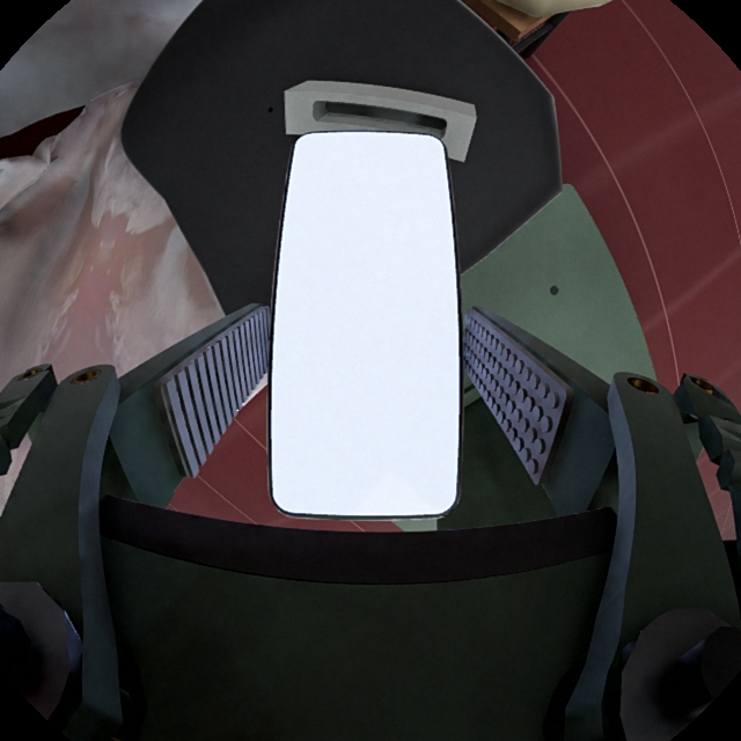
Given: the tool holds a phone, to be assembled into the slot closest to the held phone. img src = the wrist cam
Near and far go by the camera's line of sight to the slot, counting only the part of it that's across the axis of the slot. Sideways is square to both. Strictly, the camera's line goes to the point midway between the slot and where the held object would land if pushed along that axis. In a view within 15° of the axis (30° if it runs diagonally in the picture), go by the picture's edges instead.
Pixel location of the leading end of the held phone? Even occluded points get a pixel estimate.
(369, 134)
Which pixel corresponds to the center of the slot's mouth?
(377, 117)
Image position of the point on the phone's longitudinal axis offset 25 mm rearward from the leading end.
(368, 173)
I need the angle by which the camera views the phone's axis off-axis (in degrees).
45
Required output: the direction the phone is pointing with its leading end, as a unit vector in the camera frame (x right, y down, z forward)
[0.01, -1.00, 0.07]
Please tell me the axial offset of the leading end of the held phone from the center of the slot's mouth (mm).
33
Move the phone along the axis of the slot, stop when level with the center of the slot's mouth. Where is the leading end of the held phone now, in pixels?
(383, 117)
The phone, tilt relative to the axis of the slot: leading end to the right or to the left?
Left
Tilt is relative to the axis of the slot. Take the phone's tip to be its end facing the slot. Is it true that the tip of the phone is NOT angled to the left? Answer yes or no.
no
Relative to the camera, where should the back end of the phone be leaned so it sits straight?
Toward the camera
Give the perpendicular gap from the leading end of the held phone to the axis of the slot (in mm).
3
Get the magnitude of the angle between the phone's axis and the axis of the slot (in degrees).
29
